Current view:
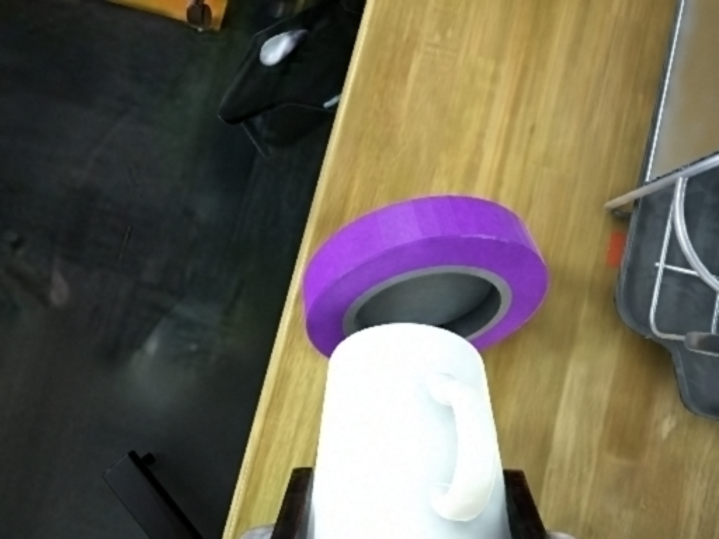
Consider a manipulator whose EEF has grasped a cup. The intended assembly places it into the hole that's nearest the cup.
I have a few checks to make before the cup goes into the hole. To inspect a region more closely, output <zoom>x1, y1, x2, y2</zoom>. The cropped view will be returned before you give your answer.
<zoom>260, 149, 650, 539</zoom>
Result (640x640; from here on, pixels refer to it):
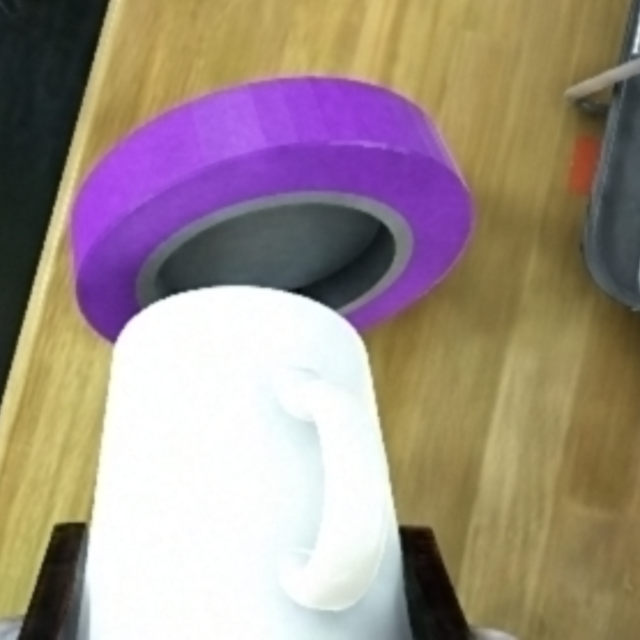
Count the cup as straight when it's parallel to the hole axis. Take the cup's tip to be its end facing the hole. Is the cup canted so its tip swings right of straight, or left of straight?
Right
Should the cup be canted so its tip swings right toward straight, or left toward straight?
Left
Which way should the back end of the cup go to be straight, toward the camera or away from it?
Away from the camera, by 6°.
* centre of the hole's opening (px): (274, 275)
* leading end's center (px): (239, 344)
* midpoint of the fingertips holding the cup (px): (241, 537)
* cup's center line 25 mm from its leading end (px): (241, 431)
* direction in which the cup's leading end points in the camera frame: [0.04, -0.75, 0.66]
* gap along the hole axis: 1.60 cm
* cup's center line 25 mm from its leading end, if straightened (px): (259, 433)
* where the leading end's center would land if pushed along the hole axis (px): (227, 294)
